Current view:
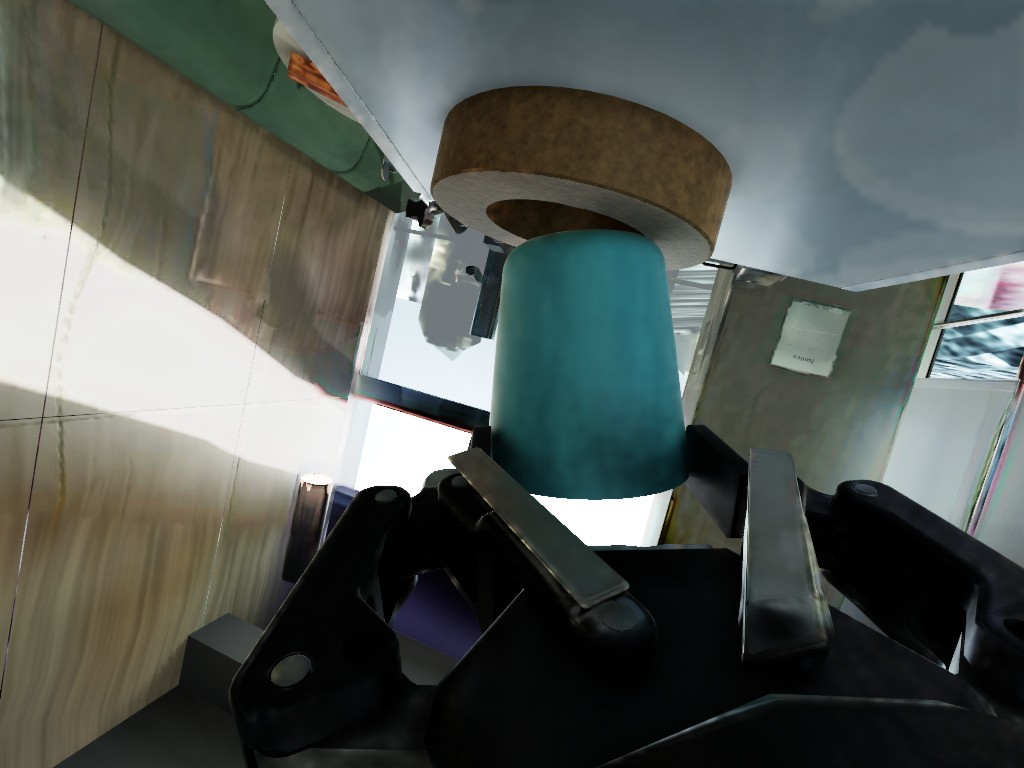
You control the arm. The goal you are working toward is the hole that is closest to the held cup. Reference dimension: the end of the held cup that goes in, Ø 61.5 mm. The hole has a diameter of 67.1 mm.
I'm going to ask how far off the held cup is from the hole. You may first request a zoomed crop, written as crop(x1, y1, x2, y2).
crop(440, 110, 880, 550)
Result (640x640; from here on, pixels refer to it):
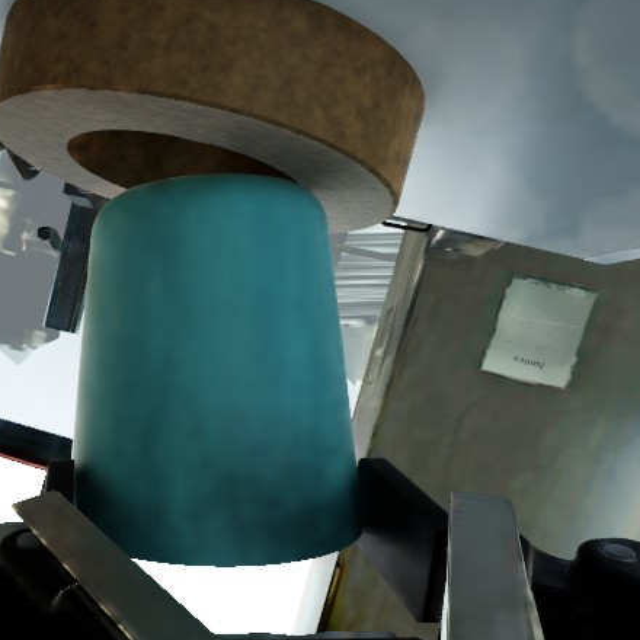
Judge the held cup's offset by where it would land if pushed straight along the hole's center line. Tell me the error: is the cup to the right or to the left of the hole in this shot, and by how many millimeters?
To the right, 6.4 millimeters
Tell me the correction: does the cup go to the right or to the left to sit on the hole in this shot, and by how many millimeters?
To the left, 6.4 millimeters
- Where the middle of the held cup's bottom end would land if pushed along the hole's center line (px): (212, 167)
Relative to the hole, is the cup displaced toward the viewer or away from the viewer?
Toward the viewer
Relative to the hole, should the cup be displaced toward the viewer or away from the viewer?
Away from the viewer
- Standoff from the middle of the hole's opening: 6.6 mm
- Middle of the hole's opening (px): (184, 178)
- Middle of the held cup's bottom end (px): (205, 193)
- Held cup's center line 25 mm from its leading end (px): (206, 292)
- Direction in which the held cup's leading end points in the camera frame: [-0.03, -1.00, -0.09]
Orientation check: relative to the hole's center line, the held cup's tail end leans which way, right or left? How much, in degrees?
15° right
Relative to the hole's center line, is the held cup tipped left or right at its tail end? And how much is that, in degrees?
15° right
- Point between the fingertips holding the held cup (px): (210, 479)
